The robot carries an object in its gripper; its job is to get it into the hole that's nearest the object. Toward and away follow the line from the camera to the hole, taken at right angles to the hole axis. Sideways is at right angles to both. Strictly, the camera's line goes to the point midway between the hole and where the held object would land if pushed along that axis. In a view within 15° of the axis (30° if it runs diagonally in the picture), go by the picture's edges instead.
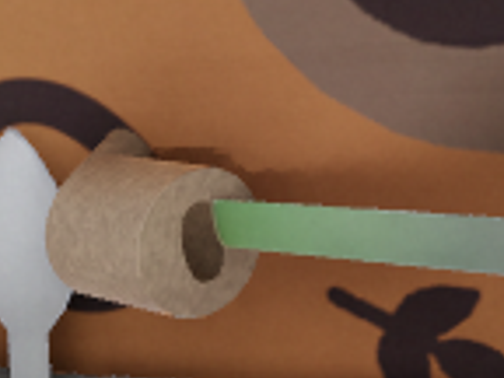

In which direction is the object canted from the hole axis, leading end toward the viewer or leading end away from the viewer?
away
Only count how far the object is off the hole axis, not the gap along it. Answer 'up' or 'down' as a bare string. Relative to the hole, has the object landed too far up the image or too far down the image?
up
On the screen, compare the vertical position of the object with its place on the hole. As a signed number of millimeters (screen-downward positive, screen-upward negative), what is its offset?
-3.7 mm
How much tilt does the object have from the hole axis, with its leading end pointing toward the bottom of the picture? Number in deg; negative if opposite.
+2.9
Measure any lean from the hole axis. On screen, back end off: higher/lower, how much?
Higher, 2.9°
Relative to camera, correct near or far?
Far
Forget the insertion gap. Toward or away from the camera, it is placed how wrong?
Too much toward the camera
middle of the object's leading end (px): [219, 223]
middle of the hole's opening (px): [202, 242]
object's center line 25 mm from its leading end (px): [305, 229]
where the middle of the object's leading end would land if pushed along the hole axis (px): [198, 219]
